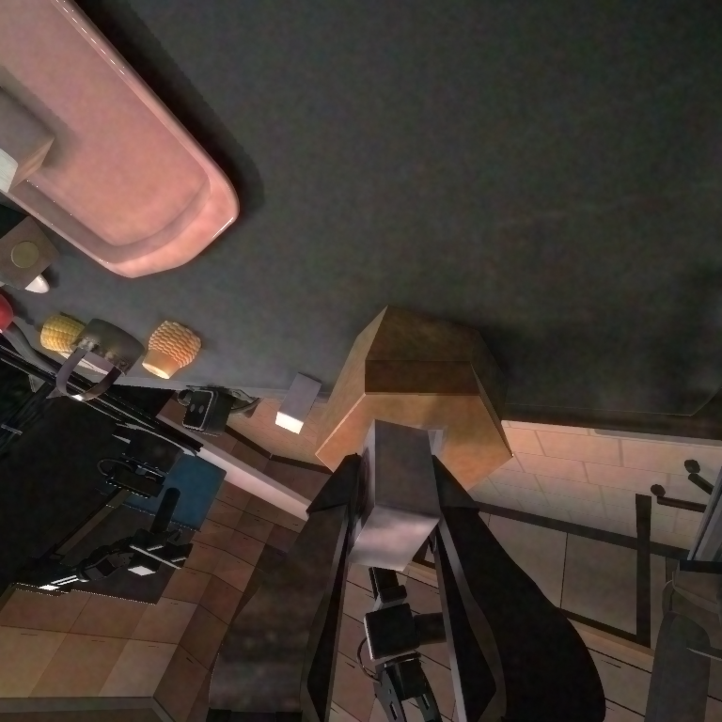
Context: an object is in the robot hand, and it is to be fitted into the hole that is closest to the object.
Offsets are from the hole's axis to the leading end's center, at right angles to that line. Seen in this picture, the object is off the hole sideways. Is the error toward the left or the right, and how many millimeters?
Toward the left, 11.9 mm
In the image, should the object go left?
No
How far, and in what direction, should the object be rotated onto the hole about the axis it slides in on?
15.5 degrees counterclockwise
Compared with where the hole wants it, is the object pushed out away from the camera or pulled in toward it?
Pulled in
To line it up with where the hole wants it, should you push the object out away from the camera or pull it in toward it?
Push out
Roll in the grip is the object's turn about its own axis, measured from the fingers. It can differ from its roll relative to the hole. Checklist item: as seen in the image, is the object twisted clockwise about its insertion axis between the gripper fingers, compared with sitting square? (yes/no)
Yes
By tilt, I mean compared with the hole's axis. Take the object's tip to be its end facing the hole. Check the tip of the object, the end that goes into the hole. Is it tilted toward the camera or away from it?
Away from it
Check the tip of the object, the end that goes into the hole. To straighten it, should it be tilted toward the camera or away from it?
Toward the camera
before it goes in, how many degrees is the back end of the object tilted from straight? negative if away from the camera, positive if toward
+3.0°
